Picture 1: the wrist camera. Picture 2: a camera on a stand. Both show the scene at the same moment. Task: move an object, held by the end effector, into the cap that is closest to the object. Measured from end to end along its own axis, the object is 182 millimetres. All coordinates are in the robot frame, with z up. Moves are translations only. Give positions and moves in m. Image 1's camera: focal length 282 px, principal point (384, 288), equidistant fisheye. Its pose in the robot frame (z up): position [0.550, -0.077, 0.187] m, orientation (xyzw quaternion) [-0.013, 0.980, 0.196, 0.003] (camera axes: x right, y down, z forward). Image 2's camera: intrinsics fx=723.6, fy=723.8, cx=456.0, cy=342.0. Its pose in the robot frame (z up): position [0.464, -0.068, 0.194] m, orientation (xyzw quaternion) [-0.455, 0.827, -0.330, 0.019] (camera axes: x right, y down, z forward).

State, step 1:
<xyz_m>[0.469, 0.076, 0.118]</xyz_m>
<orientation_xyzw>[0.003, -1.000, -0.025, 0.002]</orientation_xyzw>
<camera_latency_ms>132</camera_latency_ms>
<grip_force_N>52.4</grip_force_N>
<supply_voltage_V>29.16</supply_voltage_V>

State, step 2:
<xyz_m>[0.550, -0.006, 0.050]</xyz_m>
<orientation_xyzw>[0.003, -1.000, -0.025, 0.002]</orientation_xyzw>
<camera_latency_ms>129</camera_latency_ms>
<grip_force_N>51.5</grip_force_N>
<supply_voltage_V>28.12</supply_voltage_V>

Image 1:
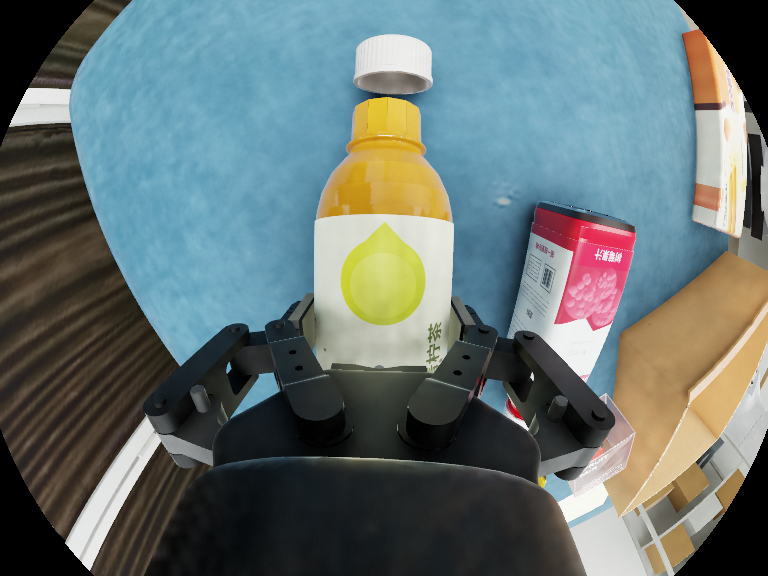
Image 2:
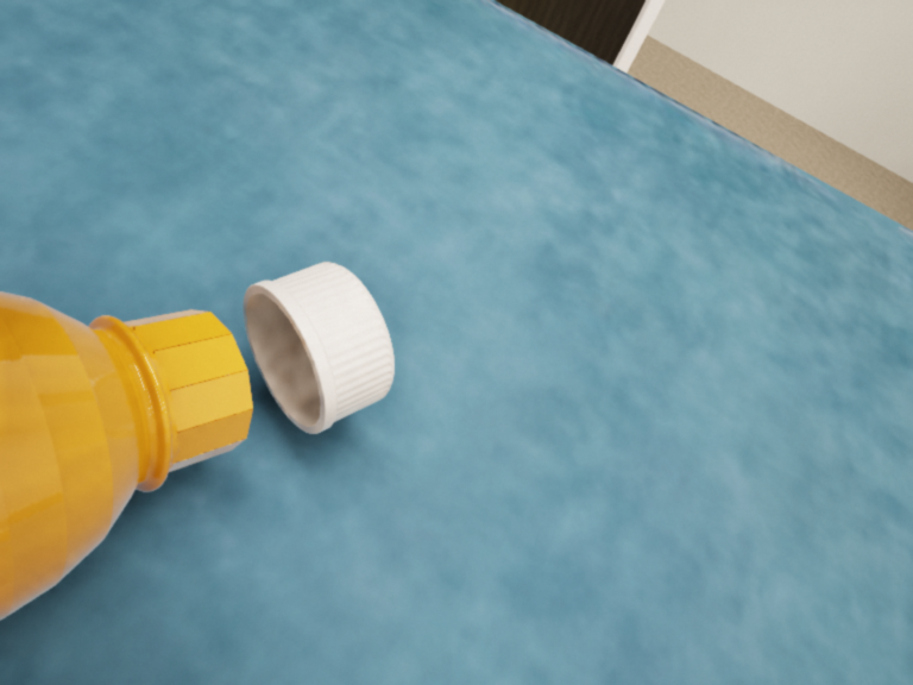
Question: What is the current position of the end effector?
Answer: [0.550, -0.006, 0.050]
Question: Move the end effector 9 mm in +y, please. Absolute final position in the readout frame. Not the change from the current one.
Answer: [0.550, 0.003, 0.050]
